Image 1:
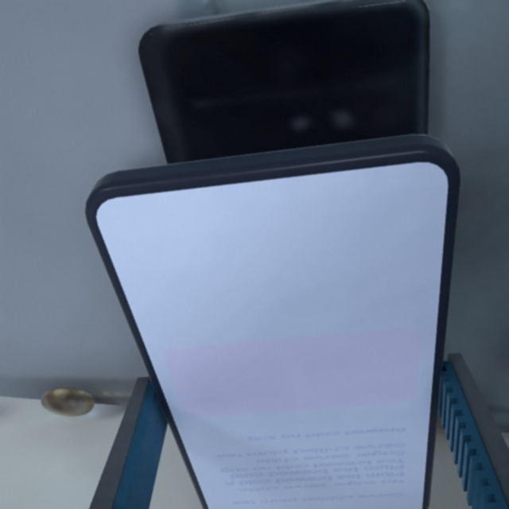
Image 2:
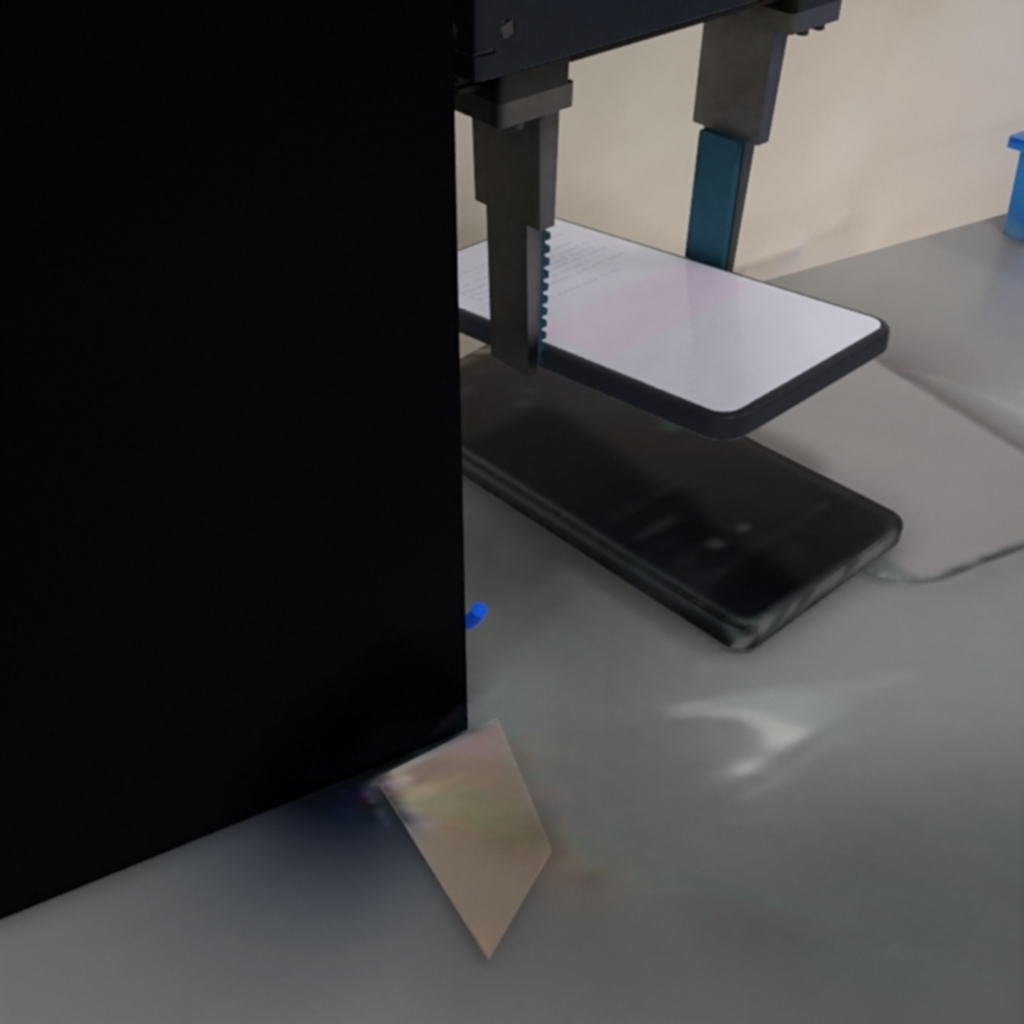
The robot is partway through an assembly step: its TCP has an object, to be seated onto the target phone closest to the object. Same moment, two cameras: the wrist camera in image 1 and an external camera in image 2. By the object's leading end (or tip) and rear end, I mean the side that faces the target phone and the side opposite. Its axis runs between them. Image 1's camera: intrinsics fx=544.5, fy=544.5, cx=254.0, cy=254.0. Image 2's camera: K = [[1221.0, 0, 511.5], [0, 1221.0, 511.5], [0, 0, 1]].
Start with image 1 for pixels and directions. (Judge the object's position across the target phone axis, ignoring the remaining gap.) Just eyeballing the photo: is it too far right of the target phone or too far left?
It's too far left.
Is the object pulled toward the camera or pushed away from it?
pushed
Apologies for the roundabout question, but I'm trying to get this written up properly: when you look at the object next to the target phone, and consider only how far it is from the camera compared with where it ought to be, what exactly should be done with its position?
Move it closer to the camera
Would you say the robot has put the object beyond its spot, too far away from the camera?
Yes
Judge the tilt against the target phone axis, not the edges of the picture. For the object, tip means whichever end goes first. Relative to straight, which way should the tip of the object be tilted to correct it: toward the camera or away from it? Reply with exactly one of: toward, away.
away
